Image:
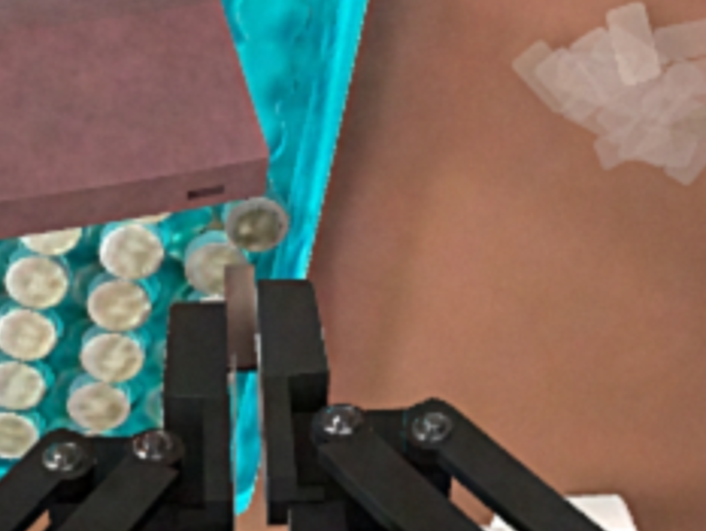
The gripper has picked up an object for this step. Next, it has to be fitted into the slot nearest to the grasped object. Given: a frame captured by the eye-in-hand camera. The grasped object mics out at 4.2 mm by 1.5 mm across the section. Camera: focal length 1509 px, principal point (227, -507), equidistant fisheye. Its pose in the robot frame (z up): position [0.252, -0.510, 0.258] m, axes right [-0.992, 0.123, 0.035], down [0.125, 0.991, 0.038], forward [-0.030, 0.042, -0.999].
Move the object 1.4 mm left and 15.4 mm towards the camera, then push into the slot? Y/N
No. Tilt the object's tail end 9° right and 25° away from the camera, pivoting on its leading end. Then make that move, and push it straight in.

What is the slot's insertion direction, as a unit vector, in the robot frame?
[0.15, -0.51, -0.85]

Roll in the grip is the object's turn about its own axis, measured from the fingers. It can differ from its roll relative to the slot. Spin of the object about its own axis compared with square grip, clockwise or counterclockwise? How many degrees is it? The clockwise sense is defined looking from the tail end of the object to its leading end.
Hard to tell from this view: somewhere between 25° clockwise and 21° counterclockwise. A closer look or another angle would help.

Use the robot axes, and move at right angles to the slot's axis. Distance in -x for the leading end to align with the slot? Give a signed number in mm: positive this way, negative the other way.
-2.0

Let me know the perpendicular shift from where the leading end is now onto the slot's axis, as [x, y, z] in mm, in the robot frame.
[2.0, -13.0, 8.2]

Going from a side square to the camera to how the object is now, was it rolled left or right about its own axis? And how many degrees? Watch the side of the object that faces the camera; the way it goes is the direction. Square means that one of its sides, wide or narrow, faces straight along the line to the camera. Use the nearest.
Hard to tell from this view: probably between 23° left and 23° right. I'd look again from closer, or from another side.

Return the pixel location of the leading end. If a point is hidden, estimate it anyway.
(238, 267)

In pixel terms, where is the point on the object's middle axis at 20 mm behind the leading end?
(242, 361)

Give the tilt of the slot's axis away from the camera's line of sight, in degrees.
60°

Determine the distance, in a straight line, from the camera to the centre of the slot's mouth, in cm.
20.5 cm

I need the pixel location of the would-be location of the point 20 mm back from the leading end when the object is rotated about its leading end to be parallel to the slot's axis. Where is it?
(276, 392)

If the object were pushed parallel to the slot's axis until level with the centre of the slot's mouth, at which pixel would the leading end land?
(230, 241)
